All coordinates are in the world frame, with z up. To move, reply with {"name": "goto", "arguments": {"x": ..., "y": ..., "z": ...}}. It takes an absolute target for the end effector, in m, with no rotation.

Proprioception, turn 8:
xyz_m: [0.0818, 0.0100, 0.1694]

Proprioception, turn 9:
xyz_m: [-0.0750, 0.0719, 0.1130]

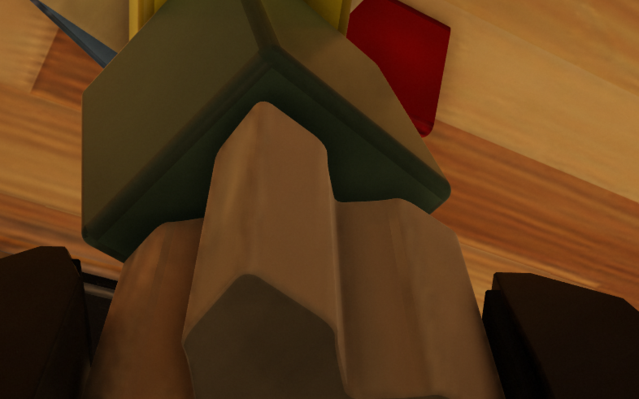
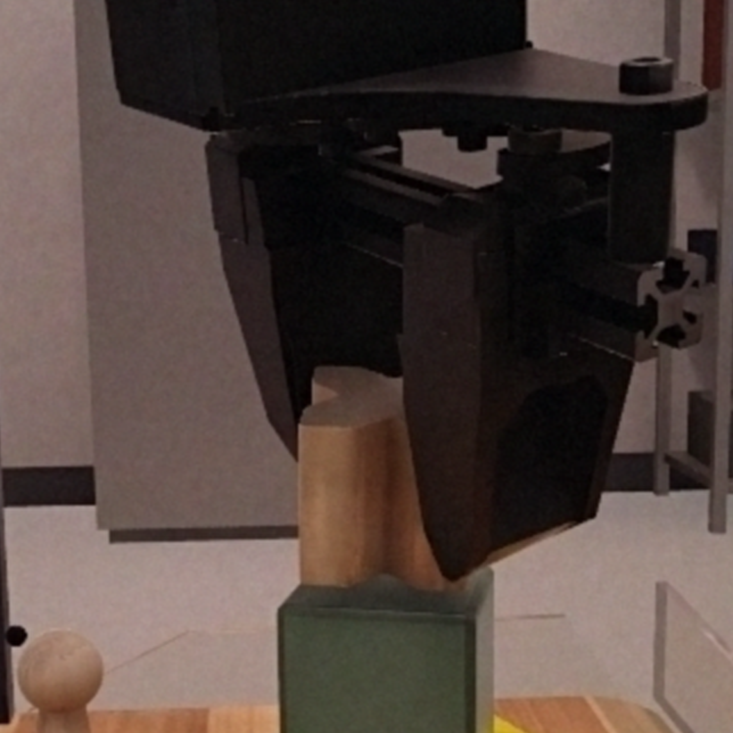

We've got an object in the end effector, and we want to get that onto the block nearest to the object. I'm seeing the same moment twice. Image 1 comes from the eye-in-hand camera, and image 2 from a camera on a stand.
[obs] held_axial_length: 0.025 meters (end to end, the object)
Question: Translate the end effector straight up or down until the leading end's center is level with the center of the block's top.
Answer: {"name": "goto", "arguments": {"x": -0.0750, "y": 0.0719, "z": 0.1077}}
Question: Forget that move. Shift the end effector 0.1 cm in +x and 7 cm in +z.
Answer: {"name": "goto", "arguments": {"x": -0.0740, "y": 0.0719, "z": 0.1830}}
